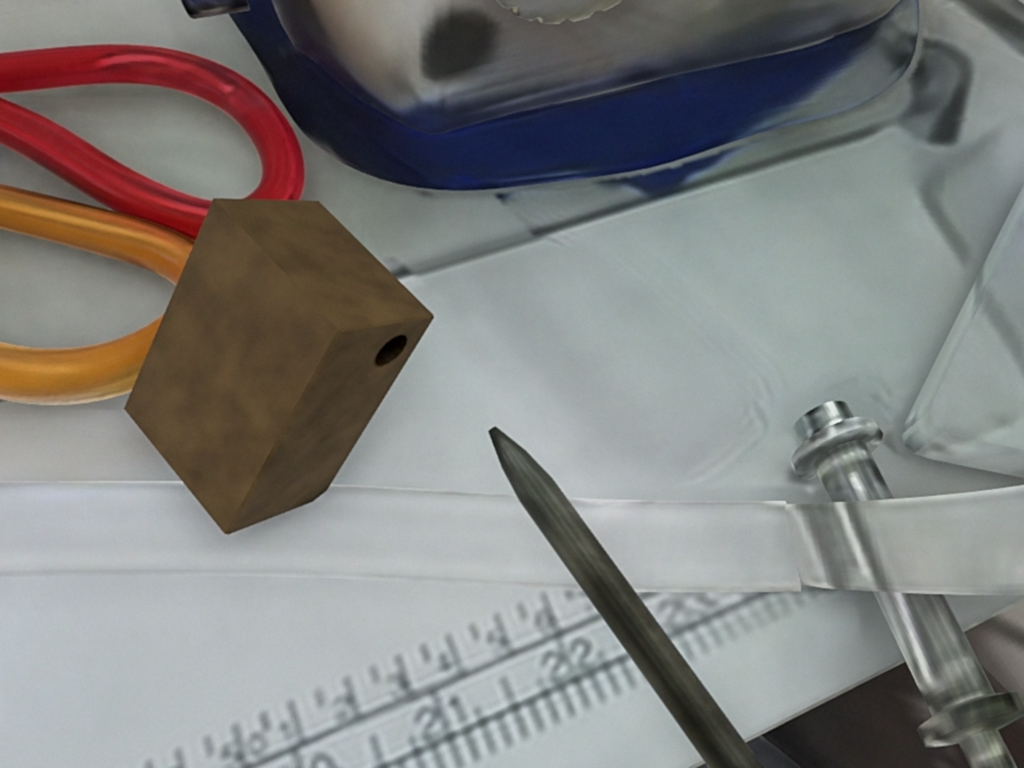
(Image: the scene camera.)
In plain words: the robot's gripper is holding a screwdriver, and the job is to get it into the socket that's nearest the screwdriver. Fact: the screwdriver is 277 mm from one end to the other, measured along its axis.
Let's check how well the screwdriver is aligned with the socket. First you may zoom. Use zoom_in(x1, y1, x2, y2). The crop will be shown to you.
zoom_in(270, 240, 630, 600)
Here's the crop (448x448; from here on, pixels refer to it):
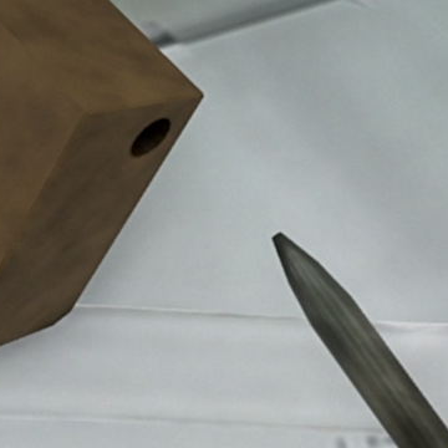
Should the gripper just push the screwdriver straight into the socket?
No. Swing the screwdriver's tail end 9 degrees right and 4 degrees towards the camera, pivoting on its leading end. Move the screwdriver 2.9 mm left and 4.9 mm away from the camera. Then guide it straight in.
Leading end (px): (275,234)
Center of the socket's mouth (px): (151,137)
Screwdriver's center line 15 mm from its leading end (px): (343,330)
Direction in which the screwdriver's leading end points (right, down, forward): [-0.57, -0.79, 0.23]
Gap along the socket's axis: 24.1 mm
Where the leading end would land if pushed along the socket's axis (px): (155,111)
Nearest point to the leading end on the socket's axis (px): (267,257)
